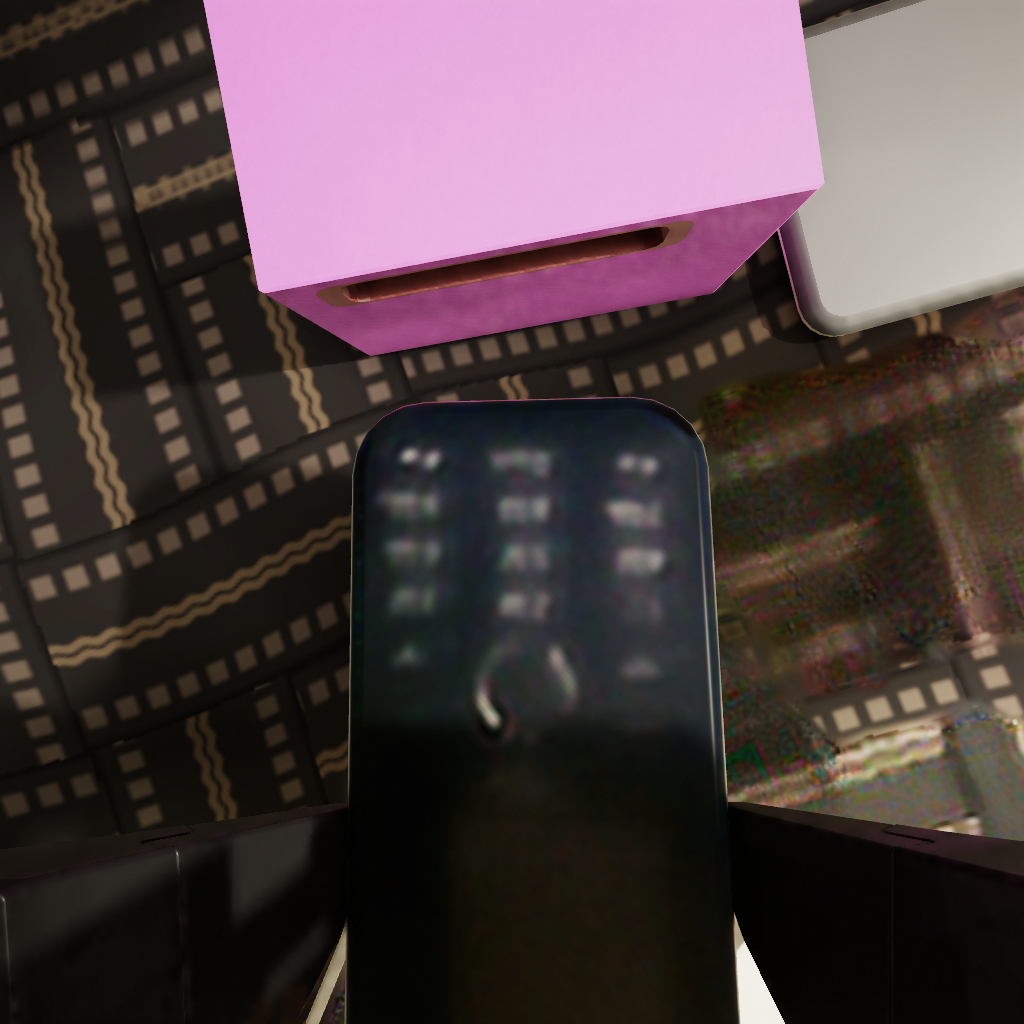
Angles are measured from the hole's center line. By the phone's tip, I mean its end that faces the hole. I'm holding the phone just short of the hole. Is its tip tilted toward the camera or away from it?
Away from the camera.

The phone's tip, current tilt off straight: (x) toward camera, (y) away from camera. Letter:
y

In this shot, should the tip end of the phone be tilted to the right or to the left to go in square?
It should be tilted to the left.

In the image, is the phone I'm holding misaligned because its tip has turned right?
Yes

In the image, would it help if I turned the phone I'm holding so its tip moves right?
No

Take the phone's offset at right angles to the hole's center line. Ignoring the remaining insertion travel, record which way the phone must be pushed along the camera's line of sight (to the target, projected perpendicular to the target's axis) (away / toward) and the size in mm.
Away, 9.6 mm

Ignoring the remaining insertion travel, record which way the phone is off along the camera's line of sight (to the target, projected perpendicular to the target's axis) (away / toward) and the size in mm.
Toward, 9.6 mm

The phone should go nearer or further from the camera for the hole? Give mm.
Further, 9.6 mm.
